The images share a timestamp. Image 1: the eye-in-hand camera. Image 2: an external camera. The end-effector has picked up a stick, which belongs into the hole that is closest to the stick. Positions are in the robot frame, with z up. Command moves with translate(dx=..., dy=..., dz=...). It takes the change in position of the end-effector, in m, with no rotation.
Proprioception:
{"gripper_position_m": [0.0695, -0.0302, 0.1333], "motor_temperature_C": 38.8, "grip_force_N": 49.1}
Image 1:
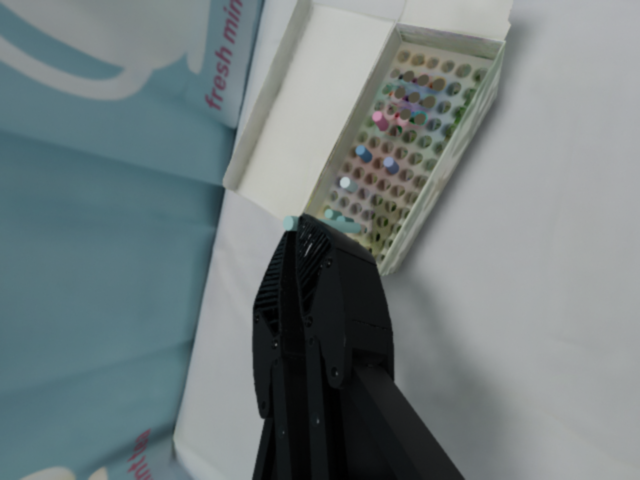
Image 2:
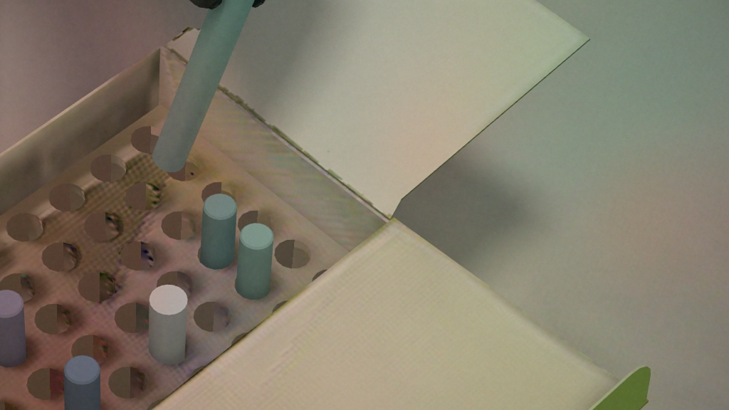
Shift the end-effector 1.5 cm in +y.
translate(dx=0.0000, dy=0.0150, dz=0.0000)
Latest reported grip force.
49.1 N
